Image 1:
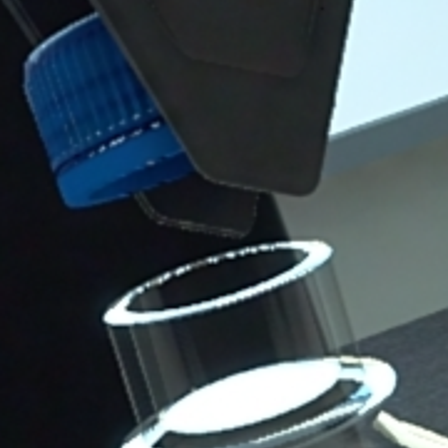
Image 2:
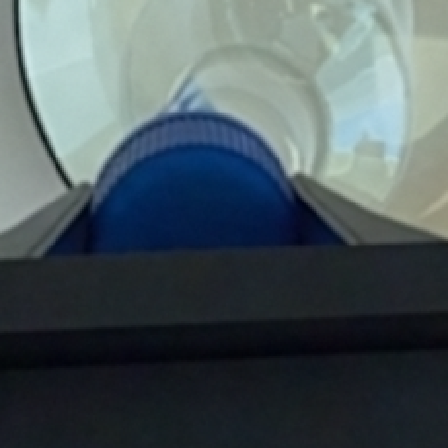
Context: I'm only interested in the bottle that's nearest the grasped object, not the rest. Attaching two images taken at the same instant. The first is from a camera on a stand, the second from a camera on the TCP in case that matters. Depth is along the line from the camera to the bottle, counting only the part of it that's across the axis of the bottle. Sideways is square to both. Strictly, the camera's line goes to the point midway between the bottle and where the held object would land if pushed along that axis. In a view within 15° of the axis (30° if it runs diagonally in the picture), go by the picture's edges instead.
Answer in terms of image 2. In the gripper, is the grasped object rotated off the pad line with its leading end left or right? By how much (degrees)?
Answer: 0°
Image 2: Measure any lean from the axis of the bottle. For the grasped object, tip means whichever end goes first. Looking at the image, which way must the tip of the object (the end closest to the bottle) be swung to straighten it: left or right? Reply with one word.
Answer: right
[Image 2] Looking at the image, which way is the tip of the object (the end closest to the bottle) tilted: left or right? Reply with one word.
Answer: left
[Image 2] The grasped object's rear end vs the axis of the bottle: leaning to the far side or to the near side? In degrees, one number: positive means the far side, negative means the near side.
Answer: -8
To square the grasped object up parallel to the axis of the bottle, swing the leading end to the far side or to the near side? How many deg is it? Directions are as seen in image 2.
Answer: 8° to the near side
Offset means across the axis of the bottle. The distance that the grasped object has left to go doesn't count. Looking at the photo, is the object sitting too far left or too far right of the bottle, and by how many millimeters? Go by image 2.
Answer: Too far left, 1.5 mm
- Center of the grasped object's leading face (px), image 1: (202, 156)
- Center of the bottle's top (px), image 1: (215, 279)
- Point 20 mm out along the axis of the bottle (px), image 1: (165, 110)
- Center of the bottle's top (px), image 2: (226, 168)
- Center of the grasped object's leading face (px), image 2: (192, 215)
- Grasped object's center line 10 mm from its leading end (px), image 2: (193, 245)
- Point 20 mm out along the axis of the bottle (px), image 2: (201, 220)
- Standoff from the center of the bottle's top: 14.2 mm
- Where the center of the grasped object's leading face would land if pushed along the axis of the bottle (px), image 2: (211, 179)
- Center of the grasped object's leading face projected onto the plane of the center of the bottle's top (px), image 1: (238, 276)
